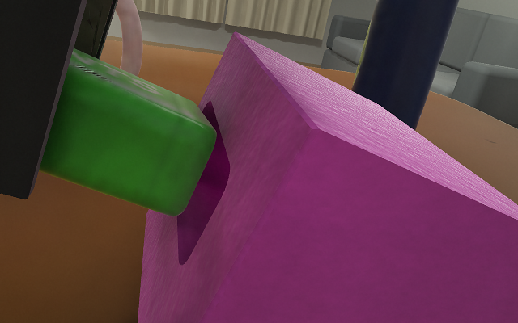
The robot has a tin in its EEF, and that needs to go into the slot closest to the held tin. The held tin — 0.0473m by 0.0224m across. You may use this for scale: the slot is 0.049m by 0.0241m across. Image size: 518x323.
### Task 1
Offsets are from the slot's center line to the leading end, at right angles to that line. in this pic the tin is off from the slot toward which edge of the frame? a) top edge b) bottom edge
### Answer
a

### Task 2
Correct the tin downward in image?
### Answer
Yes

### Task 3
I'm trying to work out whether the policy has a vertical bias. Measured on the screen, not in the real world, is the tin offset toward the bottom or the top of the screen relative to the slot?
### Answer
Top

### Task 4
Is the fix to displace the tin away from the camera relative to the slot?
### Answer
No

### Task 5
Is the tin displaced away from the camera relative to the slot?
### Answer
Yes

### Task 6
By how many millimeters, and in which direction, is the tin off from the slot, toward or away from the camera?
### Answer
12.6 mm away from the camera
